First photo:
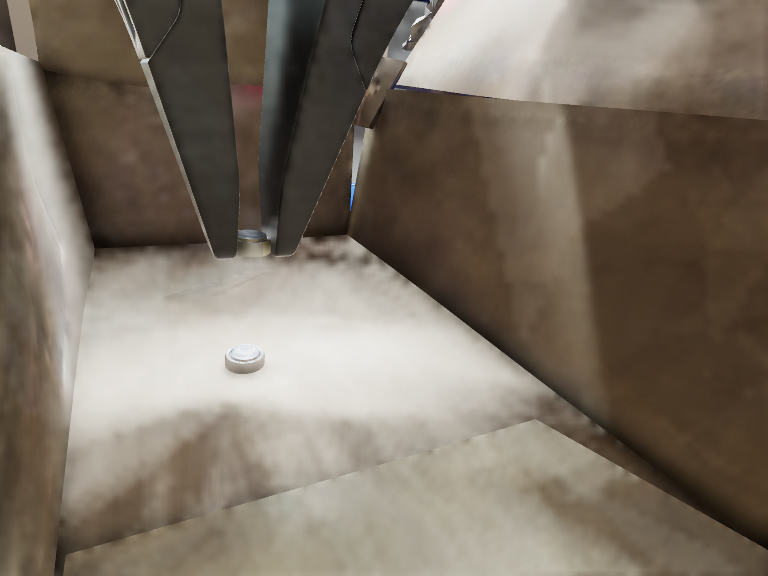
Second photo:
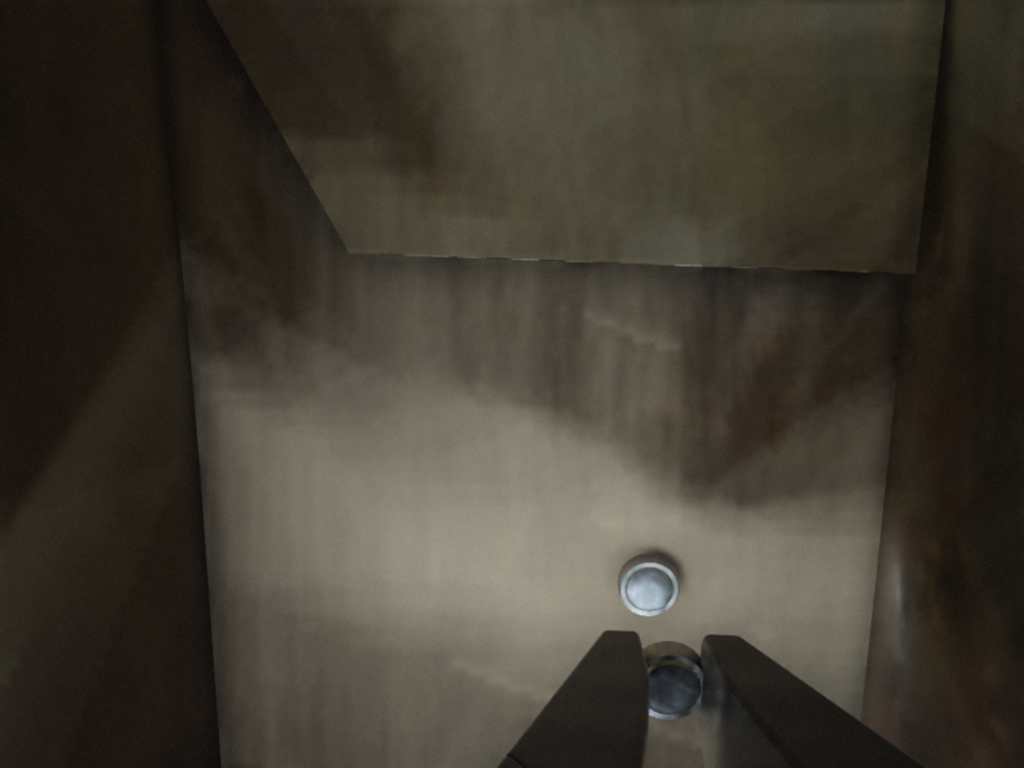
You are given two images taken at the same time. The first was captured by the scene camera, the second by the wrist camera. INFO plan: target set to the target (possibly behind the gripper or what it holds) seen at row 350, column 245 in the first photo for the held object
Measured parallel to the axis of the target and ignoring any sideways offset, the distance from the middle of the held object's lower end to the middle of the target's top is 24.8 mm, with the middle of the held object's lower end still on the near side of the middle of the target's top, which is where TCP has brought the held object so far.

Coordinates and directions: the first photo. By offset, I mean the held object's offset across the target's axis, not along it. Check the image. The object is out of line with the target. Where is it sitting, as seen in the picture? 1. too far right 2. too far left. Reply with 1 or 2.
1

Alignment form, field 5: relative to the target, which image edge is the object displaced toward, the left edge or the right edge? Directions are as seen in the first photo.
Right edge

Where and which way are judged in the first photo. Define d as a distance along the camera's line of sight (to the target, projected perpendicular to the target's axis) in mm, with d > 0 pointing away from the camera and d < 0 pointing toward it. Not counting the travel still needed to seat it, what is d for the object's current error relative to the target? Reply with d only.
-1.6

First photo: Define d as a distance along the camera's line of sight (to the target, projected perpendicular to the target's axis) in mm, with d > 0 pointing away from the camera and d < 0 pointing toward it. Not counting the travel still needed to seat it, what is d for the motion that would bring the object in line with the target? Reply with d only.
1.6

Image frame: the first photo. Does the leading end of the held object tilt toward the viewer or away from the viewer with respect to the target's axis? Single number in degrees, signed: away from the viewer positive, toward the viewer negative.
-1

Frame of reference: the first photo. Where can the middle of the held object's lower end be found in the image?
[249, 250]

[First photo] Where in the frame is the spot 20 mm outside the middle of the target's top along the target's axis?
[245, 269]

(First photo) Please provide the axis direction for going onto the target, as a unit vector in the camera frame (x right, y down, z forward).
[-0.12, 0.91, 0.40]

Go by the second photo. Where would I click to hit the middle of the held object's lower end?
[667, 673]

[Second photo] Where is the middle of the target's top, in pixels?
[649, 591]

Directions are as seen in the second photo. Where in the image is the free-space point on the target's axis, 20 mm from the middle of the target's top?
[666, 665]

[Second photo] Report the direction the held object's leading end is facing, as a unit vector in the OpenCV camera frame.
[0.06, -0.24, 0.97]

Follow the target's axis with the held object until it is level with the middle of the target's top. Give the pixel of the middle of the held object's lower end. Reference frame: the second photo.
[646, 579]

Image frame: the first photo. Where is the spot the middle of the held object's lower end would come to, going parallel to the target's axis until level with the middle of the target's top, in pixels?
[249, 354]

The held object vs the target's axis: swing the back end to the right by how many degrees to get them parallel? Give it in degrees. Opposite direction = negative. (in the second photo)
1

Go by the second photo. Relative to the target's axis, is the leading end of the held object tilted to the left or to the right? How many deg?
1 deg right
